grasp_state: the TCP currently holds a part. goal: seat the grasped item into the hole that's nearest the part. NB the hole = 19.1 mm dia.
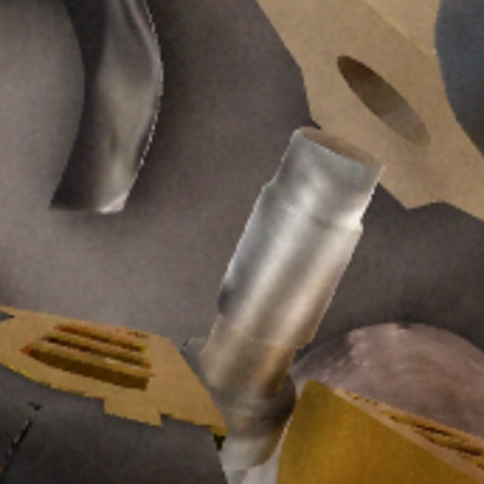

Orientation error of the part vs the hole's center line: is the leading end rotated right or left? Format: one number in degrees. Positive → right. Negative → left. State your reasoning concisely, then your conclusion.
Leading end at (341,145)
30 mm back along its center line: (262,322)
If it were straight, that would be at (192,298)
The difference has a component of 70.5 px right
At about 6.89 px/mm, that's 70.5 / 6.89 = 10.2 mm
Its tail end leans asin(10.2 / 30) = 20° that way, so its leading end points left
Answer: -20
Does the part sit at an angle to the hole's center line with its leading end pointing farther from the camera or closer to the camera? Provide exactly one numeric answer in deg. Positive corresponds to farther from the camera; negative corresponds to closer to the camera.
-19
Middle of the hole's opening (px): (382,101)
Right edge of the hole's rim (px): (428,146)
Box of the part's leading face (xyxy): [297, 124, 385, 166]
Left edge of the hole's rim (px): (336,57)
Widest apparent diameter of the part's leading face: 97 px
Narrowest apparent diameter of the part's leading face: 16 px
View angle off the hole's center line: 76°
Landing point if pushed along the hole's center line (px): (385,100)
